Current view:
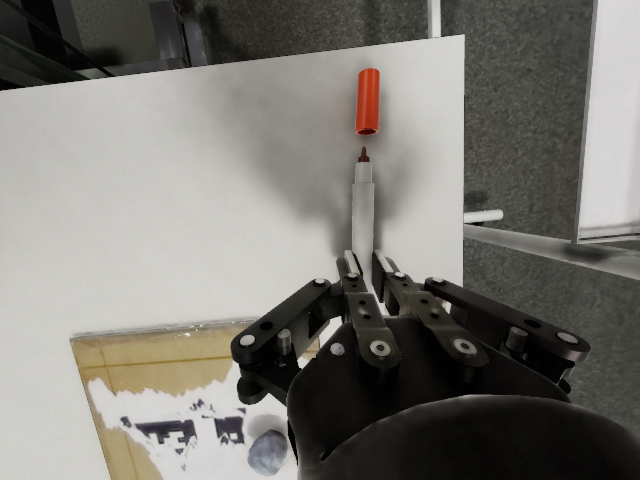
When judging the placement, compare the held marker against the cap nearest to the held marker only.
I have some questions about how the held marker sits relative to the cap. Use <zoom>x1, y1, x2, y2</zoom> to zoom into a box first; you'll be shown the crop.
<zoom>320, 100, 420, 200</zoom>
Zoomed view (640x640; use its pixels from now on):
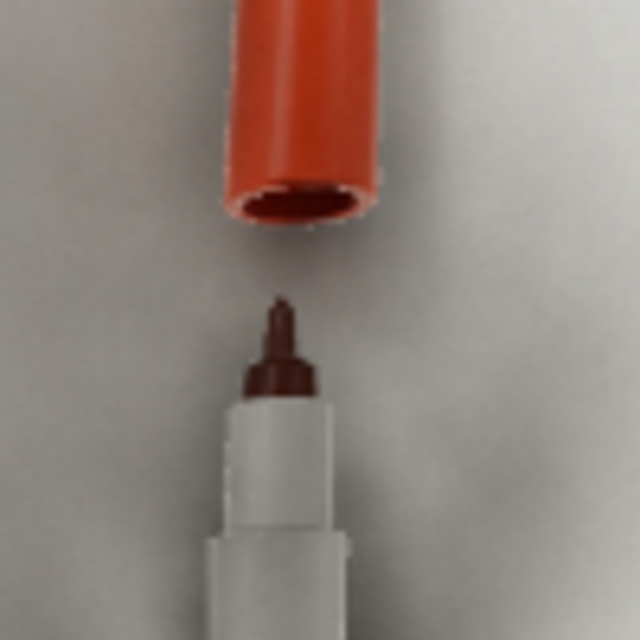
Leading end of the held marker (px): (281, 292)
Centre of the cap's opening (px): (299, 205)
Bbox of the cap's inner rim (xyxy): [243, 188, 356, 221]
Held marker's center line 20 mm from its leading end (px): (278, 480)
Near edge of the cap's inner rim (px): (300, 188)
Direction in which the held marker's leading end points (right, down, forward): [-0.01, -0.99, -0.12]
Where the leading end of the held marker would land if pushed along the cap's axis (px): (284, 206)
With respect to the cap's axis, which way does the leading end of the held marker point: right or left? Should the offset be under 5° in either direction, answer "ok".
ok
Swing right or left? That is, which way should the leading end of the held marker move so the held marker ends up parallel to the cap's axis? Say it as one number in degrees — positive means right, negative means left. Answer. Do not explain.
+1
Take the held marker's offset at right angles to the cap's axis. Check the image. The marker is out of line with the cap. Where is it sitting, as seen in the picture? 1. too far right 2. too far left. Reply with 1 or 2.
2
